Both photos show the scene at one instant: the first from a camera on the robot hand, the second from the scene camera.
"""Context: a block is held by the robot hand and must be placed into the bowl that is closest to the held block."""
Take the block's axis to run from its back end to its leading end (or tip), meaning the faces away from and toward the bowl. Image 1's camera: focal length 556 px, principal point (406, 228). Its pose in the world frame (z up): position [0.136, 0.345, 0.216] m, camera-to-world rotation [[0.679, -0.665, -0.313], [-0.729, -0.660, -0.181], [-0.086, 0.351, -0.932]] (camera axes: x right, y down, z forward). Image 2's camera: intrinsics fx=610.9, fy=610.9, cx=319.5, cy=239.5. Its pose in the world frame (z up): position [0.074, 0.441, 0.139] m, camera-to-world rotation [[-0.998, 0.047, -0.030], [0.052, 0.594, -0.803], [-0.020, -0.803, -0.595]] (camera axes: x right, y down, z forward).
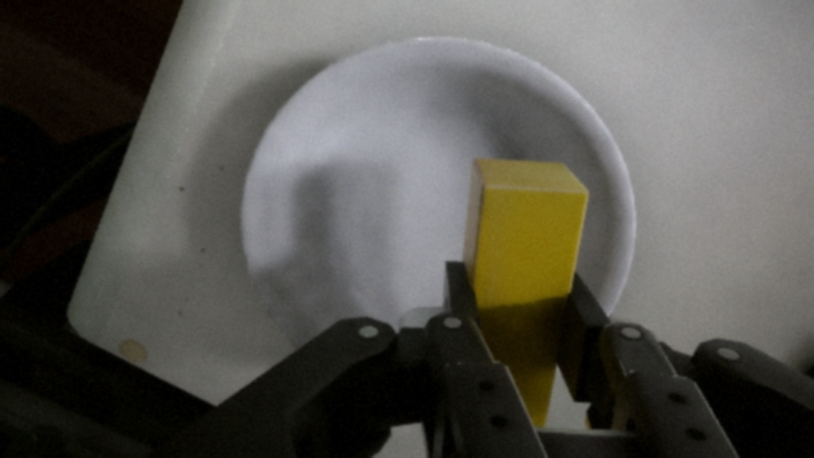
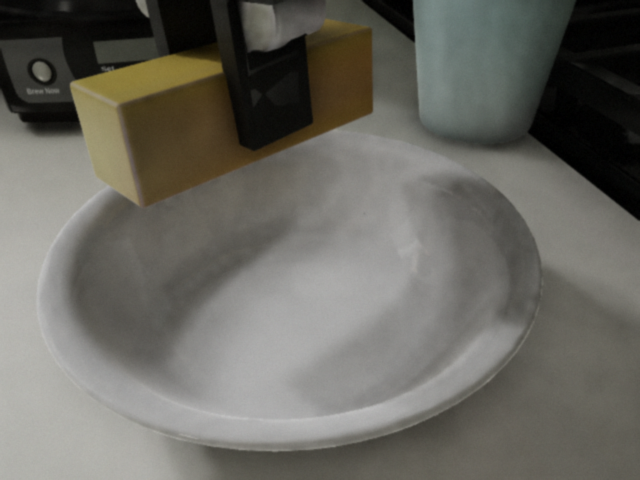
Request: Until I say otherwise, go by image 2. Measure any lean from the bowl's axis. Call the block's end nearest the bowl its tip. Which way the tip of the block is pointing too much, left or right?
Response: It points too much to the right.
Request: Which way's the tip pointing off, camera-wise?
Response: Toward the camera.
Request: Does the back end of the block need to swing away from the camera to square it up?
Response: No
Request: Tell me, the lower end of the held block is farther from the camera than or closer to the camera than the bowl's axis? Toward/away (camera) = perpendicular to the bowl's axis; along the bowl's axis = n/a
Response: farther
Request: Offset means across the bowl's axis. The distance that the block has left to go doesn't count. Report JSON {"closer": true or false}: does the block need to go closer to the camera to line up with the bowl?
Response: {"closer": true}
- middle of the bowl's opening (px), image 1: (432, 243)
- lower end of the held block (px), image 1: (501, 284)
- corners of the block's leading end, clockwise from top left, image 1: (472, 157), (563, 162), (525, 392), (448, 388)
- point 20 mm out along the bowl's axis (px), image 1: (429, 267)
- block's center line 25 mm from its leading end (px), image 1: (515, 327)
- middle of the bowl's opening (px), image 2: (289, 237)
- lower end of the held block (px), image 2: (245, 143)
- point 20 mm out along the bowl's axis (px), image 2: (286, 176)
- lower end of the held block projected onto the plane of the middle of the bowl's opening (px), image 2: (251, 201)
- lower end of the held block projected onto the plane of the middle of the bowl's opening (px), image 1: (497, 259)
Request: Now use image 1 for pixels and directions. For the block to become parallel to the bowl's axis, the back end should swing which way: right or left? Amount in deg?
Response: left, 5°
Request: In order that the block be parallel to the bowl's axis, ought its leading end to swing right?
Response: yes
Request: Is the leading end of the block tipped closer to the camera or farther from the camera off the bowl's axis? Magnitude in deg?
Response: closer, 2°
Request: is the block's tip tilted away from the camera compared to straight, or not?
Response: no
